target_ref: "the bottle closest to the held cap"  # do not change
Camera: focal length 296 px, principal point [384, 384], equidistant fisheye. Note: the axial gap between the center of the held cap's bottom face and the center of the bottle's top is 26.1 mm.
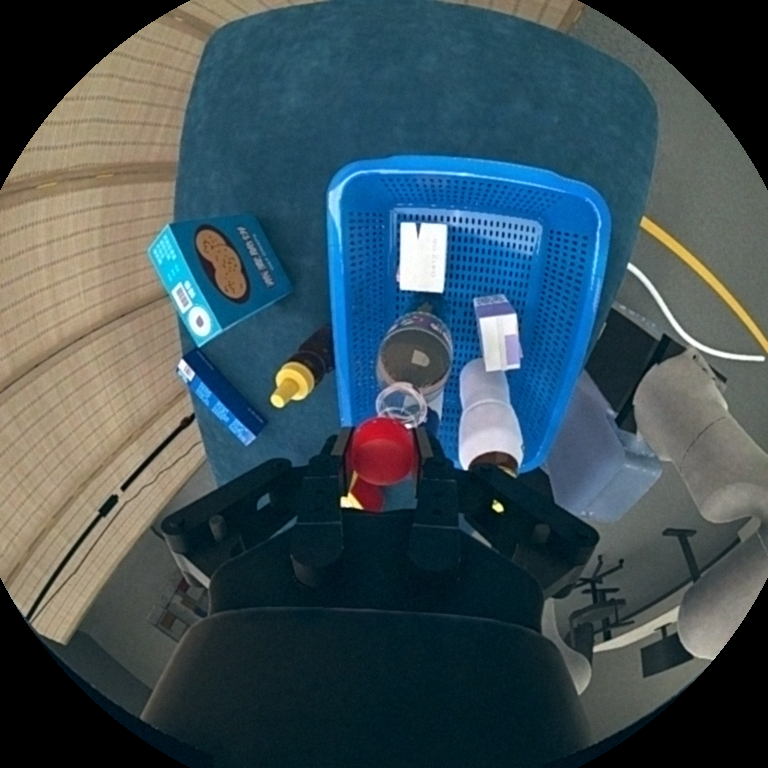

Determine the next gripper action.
Swing the held cap's rear end 9° left and 12° farther from the camera, pivoting on its leading end. Move the held cap 4.0 mm right and 7.1 mm farther from the camera. Then slide it straight on.
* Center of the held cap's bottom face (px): [383, 443]
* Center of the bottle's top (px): [396, 424]
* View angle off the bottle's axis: 40°
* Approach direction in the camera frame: [0.21, -0.50, 0.84]
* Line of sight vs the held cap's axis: 33°
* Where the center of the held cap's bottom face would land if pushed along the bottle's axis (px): [392, 413]
